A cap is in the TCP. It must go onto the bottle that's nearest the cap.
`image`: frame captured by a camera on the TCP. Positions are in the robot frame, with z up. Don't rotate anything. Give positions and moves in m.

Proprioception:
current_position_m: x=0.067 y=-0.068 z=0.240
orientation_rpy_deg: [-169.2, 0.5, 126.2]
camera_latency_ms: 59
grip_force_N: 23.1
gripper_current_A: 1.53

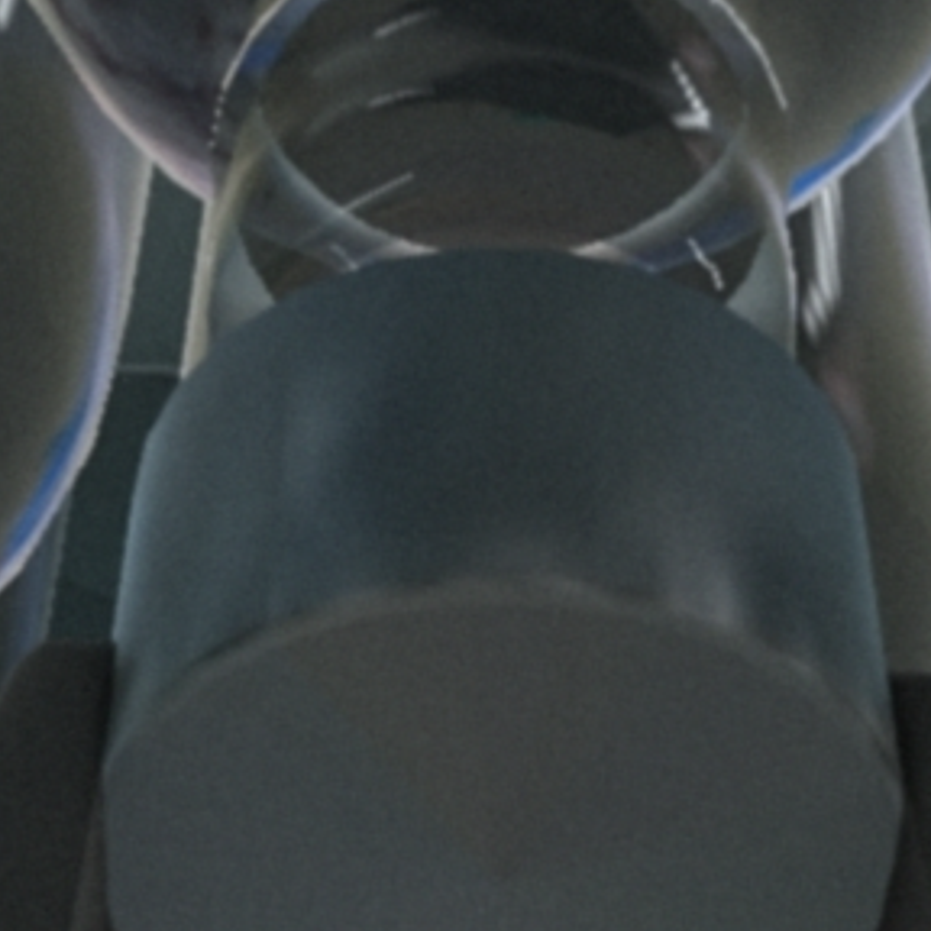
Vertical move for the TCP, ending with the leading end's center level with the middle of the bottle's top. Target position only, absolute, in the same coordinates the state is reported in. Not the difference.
x=0.067 y=-0.068 z=0.231
